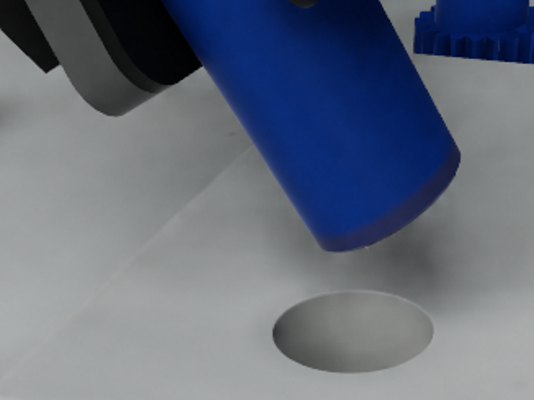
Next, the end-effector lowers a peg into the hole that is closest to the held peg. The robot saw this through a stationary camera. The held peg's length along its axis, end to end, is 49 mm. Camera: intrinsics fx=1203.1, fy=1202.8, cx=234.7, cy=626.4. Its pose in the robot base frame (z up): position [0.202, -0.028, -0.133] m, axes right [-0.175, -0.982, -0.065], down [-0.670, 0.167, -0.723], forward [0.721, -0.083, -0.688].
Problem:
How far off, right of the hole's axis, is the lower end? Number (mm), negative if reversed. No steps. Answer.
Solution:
3.5

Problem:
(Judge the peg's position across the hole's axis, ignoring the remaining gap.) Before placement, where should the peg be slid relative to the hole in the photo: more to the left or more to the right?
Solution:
It should be slid more to the left.

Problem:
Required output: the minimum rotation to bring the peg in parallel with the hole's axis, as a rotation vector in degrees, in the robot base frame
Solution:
[29, -8, 0]

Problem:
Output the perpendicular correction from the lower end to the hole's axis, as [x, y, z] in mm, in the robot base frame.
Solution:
[-1.0, 3.9, 0.0]

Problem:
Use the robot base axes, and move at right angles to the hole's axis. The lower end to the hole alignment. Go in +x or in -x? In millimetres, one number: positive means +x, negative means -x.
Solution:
-1.0

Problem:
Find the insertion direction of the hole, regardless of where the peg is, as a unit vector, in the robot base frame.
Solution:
[0.00, 0.00, -1.00]

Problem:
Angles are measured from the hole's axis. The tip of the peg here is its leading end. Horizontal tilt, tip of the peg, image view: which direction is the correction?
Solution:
Left

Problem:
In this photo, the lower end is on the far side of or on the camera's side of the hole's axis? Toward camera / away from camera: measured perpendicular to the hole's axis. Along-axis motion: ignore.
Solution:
Far side

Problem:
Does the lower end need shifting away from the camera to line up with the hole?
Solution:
No
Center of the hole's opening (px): (352, 329)
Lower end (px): (389, 201)
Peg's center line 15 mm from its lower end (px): (310, 67)
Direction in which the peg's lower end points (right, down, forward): [0.55, 0.63, 0.54]
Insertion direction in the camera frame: [0.06, 0.72, 0.69]
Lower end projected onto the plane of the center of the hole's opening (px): (386, 318)
